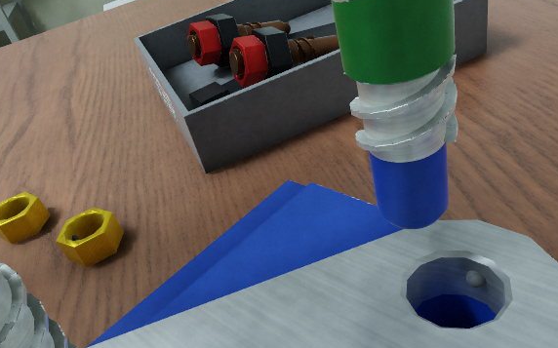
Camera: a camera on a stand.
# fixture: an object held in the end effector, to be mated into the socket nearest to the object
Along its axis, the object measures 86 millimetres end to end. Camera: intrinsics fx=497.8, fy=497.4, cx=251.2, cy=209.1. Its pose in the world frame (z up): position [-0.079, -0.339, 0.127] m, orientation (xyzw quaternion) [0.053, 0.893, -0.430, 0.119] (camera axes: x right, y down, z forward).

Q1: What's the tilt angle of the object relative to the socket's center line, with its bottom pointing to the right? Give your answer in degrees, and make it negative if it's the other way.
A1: 0.9
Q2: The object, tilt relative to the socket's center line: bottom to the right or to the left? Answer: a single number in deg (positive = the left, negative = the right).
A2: -0.9
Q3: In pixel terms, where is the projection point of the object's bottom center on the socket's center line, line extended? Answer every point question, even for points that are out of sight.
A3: (453, 246)
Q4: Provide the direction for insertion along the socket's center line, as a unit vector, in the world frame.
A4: [0.00, 0.00, -1.00]
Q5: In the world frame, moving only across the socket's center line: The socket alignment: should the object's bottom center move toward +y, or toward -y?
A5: +y
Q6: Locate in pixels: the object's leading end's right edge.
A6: (445, 209)
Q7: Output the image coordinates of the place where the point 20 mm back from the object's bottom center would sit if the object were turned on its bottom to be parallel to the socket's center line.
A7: (407, 139)
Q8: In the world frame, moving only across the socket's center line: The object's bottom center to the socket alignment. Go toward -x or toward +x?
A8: -x
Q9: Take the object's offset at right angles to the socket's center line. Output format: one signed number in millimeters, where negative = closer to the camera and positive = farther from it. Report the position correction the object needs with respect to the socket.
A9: -12.1
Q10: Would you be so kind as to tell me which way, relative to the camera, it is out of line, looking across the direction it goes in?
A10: Away from the camera
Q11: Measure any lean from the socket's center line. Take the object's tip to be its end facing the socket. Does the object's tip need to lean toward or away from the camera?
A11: It needs to lean toward the camera.
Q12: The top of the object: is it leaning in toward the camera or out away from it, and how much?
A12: In toward the camera, 1.5 degrees
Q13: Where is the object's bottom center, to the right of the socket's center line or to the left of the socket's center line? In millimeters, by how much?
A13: left, 7.9 mm
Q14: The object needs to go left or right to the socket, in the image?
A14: Right
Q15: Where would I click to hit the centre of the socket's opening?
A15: (453, 286)
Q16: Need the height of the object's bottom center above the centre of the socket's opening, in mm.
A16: 12.8 mm
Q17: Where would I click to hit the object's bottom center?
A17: (413, 210)
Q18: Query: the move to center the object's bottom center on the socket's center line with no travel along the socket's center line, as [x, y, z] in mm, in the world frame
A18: [-5.0, 13.6, 0.0]
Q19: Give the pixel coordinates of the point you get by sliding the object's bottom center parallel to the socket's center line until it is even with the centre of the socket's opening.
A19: (416, 249)
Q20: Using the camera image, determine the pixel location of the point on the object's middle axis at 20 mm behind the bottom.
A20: (405, 140)
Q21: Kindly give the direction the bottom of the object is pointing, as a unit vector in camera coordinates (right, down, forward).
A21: [0.28, 0.74, 0.62]
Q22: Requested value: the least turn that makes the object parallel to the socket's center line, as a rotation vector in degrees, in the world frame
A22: [1, -1, 0]
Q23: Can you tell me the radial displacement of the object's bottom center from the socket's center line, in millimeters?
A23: 14.5 mm
